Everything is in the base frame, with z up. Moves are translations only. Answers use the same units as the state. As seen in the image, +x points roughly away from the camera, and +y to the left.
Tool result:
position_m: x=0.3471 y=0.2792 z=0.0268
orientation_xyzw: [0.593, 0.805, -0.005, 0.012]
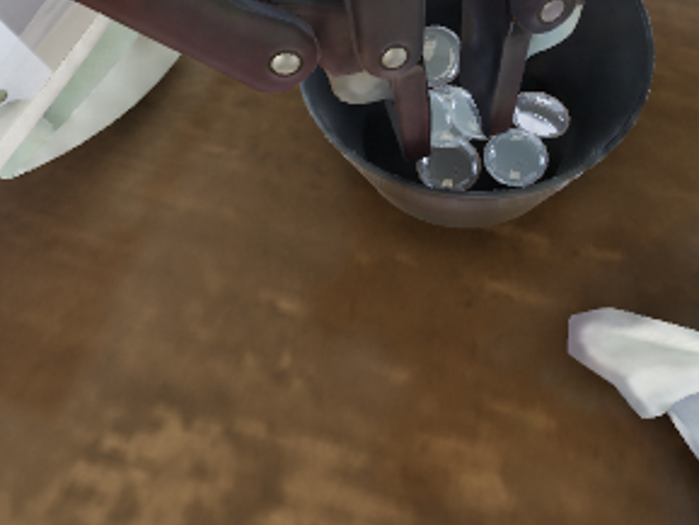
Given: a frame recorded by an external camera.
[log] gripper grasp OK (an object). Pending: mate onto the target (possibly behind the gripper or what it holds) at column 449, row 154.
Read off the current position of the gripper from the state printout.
x=0.3471 y=0.2792 z=0.0268
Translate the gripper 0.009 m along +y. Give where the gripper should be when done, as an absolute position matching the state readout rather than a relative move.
x=0.3471 y=0.2882 z=0.0268
